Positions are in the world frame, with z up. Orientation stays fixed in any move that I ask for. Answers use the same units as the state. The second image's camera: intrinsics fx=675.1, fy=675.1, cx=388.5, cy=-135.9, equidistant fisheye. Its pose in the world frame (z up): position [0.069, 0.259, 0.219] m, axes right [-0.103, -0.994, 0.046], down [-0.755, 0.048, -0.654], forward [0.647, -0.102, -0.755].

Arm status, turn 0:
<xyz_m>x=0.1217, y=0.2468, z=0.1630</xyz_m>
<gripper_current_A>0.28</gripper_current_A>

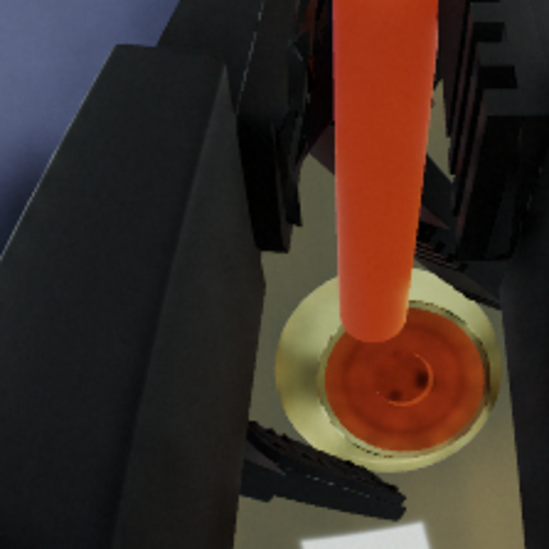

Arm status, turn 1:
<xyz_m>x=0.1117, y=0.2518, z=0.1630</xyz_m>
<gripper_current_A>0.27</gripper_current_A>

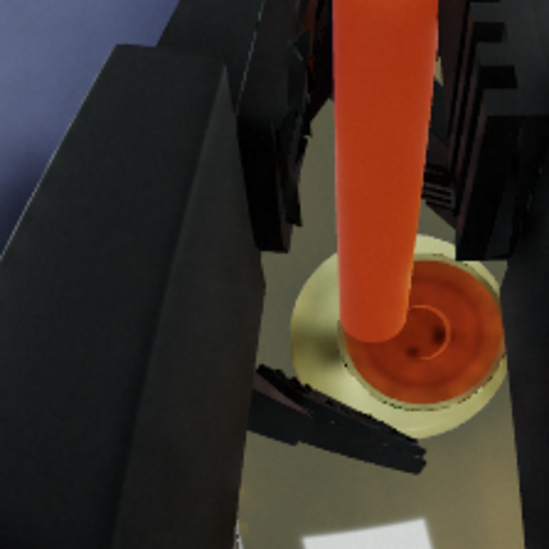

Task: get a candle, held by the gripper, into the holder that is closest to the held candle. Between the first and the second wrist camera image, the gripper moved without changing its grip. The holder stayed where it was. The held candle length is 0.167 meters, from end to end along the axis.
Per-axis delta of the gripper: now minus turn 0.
x=-0.0100, y=0.0050, z=0.0000
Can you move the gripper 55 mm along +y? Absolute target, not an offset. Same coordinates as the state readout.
x=0.1117, y=0.3068, z=0.1630
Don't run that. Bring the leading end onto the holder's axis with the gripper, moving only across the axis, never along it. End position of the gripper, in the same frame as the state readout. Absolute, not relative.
x=0.1081, y=0.2412, z=0.1630
